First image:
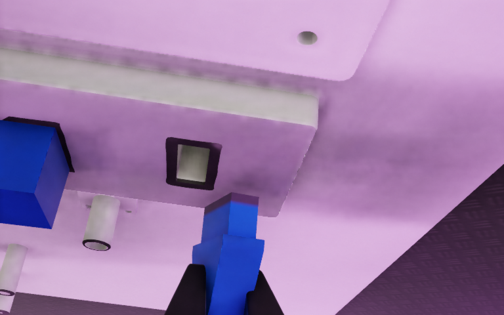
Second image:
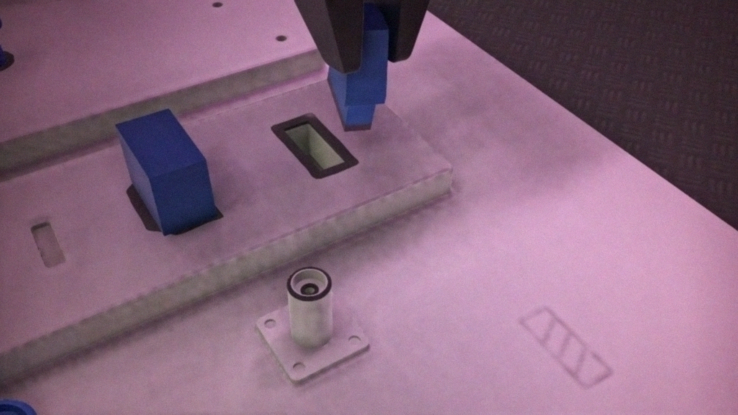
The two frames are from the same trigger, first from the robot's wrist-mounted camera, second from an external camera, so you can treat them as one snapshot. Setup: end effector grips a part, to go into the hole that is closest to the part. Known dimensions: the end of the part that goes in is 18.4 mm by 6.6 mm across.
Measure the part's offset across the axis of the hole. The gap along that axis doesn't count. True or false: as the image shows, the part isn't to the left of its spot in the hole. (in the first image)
True

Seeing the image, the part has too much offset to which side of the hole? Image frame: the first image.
The right

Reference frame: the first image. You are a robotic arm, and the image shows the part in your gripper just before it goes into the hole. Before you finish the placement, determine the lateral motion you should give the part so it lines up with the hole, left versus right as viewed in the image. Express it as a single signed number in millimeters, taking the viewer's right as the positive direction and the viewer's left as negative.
-10.1 mm

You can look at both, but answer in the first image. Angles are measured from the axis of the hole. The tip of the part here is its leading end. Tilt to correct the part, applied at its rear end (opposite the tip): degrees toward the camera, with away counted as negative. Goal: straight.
10.9°

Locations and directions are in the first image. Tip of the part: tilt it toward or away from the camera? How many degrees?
Away, 10.9°

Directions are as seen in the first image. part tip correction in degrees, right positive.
2.1

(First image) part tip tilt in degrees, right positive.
-2.1
